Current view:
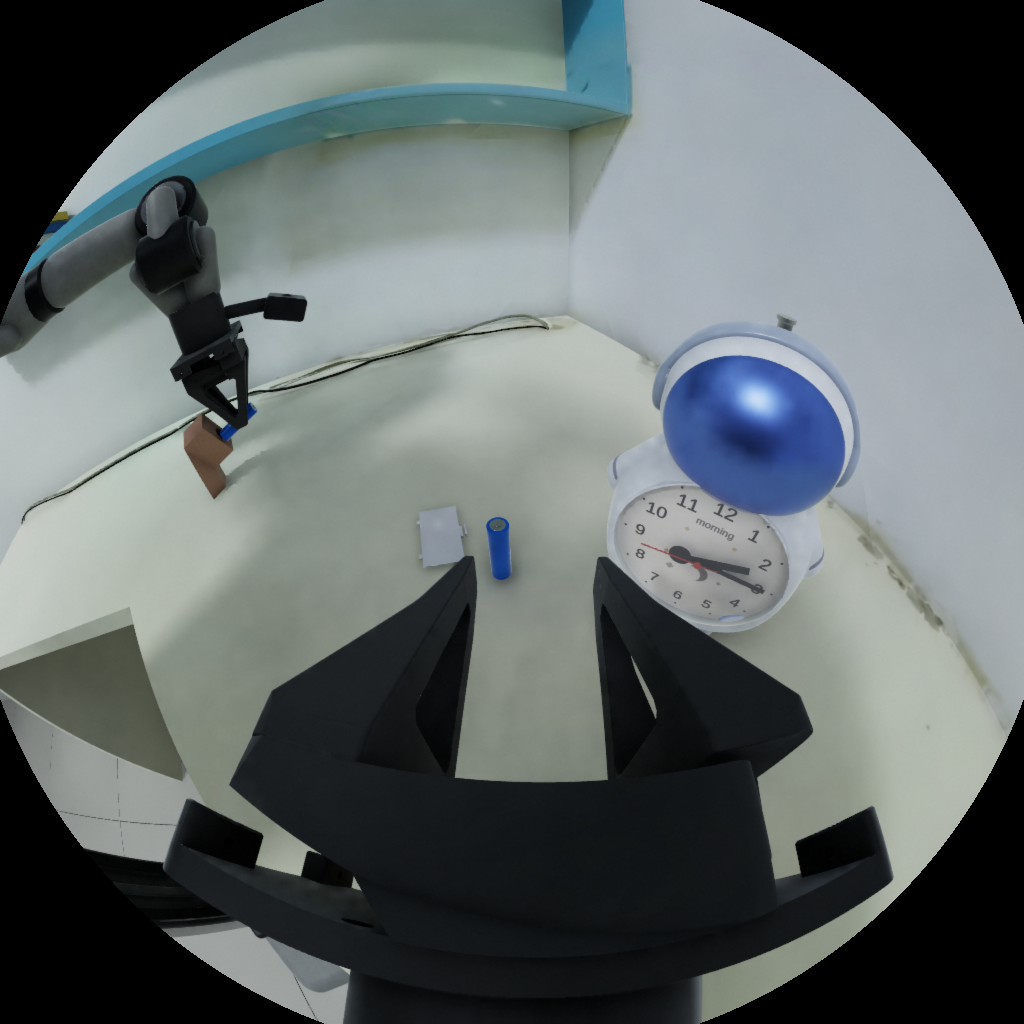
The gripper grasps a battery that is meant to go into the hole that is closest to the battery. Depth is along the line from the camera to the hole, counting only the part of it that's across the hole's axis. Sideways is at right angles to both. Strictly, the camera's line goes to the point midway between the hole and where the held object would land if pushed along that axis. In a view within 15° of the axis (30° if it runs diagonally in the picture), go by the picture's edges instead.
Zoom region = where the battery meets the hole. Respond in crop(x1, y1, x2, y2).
crop(160, 390, 260, 490)
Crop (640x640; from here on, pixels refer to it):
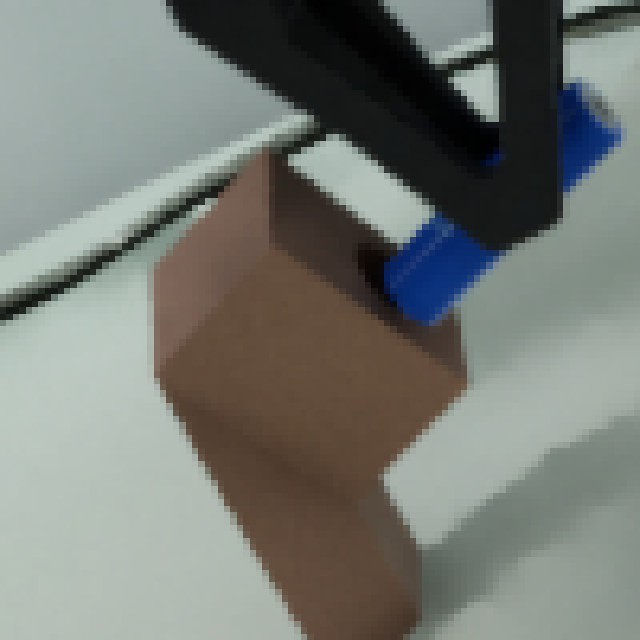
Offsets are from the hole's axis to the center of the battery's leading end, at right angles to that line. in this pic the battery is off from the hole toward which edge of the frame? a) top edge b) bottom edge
b
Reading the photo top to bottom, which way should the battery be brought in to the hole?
Toward the top
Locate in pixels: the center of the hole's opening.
(384, 277)
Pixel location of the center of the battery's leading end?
(407, 297)
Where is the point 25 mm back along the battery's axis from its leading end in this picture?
(502, 202)
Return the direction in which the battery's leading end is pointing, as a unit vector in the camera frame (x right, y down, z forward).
[-0.79, 0.60, -0.09]
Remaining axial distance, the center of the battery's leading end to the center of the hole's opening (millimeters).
1.6 mm
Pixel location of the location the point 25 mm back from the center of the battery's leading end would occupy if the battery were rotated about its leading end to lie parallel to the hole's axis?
(502, 203)
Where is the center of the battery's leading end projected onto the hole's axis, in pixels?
(390, 271)
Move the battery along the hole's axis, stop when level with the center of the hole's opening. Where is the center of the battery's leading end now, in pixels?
(401, 303)
